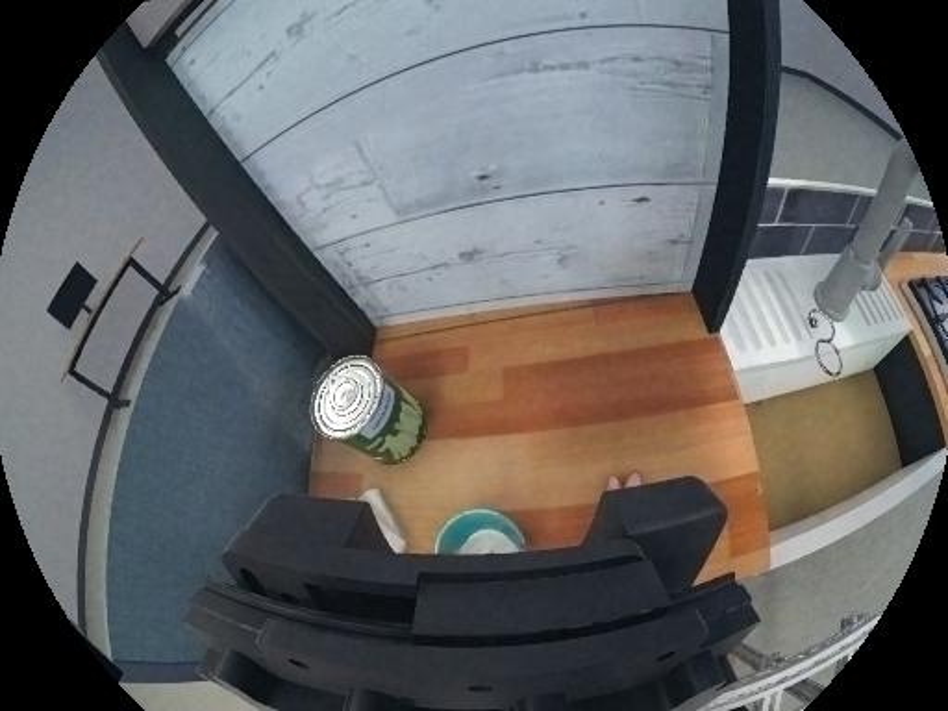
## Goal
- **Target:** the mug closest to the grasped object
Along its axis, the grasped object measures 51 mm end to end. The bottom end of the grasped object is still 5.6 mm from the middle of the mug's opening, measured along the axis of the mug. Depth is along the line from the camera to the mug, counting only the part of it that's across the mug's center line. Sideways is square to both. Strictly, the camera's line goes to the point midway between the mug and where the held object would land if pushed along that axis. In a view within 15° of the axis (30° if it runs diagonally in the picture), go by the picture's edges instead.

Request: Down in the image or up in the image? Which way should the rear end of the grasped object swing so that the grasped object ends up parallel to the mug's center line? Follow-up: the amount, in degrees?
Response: Unclear from this view: somewhere between 12 deg up and 19 deg down. I'd look again from closer, or from another side.
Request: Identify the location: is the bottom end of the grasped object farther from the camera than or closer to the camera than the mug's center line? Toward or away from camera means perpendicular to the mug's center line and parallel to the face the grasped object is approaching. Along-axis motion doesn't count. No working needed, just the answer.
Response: closer
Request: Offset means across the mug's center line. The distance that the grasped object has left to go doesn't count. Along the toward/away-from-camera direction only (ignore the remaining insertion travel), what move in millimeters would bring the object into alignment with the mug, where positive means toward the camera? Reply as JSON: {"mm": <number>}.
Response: {"mm": -7.7}
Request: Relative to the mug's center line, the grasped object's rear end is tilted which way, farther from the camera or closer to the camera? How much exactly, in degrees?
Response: Hard to tell from this view: somewhere between 37 deg closer and 6 deg closer. I'd look again from closer, or from another side.
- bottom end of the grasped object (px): (488, 552)
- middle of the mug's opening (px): (478, 554)
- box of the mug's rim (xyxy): [437, 511, 523, 596]
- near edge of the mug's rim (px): (522, 546)
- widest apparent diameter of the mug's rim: 87 px
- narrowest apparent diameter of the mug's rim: 84 px
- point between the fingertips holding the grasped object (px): (485, 552)
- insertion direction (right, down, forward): [0.30, 0.50, 0.82]
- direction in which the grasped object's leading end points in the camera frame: [0.04, 0.46, 0.89]
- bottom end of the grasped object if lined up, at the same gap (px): (476, 554)
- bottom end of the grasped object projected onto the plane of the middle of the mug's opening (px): (490, 552)
